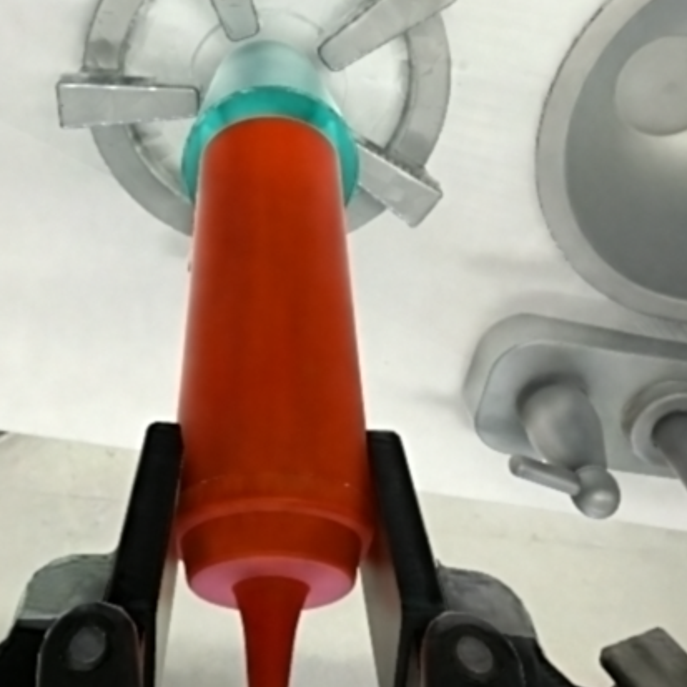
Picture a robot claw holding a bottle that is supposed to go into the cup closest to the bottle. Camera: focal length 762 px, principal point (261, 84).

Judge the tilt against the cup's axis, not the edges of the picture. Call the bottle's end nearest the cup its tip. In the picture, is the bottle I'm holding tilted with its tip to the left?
No

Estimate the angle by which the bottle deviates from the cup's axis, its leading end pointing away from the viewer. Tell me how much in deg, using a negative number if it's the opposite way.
-22.1

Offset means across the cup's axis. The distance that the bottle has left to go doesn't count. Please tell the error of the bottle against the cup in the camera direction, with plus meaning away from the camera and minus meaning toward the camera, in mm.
-6.7 mm

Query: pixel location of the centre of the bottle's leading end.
(269, 166)

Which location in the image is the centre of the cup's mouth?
(270, 170)

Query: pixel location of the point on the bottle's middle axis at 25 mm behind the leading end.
(270, 247)

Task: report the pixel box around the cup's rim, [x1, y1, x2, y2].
[185, 89, 355, 244]

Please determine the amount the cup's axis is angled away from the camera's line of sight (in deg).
24.4°

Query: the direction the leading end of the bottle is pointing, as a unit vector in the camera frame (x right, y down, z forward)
[0.00, -0.64, 0.76]

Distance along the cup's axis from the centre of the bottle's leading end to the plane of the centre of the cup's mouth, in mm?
12.5 mm

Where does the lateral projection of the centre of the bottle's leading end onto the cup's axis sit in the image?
(271, 190)

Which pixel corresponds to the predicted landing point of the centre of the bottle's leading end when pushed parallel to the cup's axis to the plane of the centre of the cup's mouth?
(268, 147)
